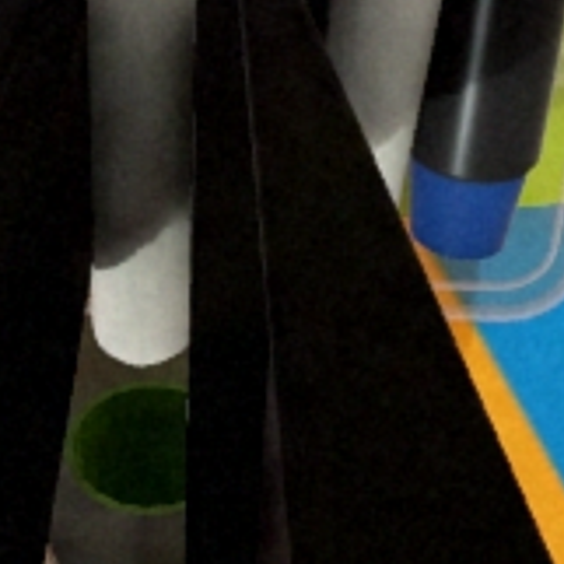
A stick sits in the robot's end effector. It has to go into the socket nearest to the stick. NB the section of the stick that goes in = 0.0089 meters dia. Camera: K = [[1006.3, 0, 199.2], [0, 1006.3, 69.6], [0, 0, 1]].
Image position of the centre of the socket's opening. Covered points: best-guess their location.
(151, 442)
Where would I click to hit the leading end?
(144, 338)
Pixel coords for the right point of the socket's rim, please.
(230, 440)
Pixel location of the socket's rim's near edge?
(152, 507)
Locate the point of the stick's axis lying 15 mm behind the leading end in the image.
(144, 178)
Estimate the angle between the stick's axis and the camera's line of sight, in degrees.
53
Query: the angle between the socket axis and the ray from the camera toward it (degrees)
44
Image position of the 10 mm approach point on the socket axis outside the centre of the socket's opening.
(151, 353)
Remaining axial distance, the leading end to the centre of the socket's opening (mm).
11 mm
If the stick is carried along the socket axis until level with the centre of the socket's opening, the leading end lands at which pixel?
(145, 439)
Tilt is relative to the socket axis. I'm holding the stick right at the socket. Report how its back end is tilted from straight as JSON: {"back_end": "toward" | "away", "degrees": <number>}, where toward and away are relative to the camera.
{"back_end": "away", "degrees": 4}
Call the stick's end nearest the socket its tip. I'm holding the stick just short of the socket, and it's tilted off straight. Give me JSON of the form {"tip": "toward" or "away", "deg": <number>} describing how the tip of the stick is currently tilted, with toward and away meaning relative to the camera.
{"tip": "toward", "deg": 4}
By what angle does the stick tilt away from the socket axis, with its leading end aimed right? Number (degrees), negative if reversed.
0
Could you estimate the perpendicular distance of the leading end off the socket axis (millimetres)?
1
